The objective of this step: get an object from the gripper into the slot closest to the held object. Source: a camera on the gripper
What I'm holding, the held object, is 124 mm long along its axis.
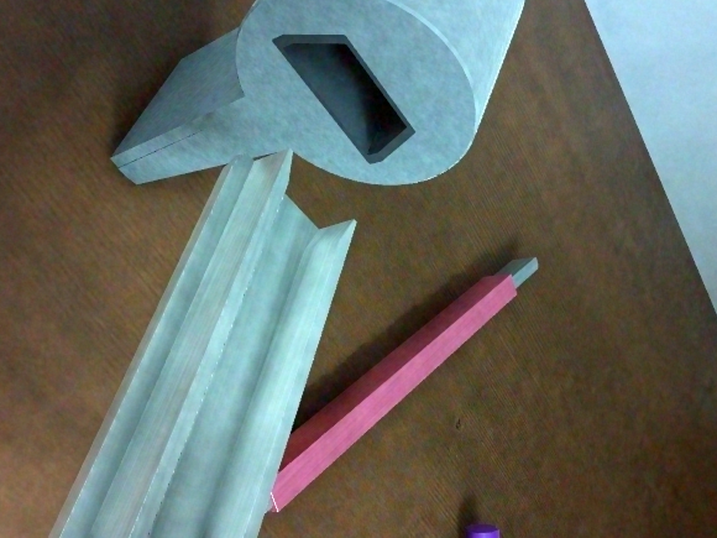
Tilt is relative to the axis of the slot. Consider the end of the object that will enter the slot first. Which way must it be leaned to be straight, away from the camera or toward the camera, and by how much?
Toward the camera, 3.9°

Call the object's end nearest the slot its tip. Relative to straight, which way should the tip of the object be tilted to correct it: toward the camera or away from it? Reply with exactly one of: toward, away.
toward

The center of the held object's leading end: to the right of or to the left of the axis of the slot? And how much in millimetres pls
0.2 mm right

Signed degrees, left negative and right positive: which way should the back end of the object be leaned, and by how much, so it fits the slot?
-5.0°

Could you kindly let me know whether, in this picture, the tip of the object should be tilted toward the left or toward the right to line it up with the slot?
The tip should be tilted toward the right.
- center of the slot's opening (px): [351, 95]
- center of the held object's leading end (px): [301, 193]
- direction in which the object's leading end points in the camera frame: [0.25, -0.75, 0.61]
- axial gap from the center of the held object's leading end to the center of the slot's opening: 28.9 mm
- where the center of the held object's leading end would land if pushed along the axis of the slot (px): [351, 96]
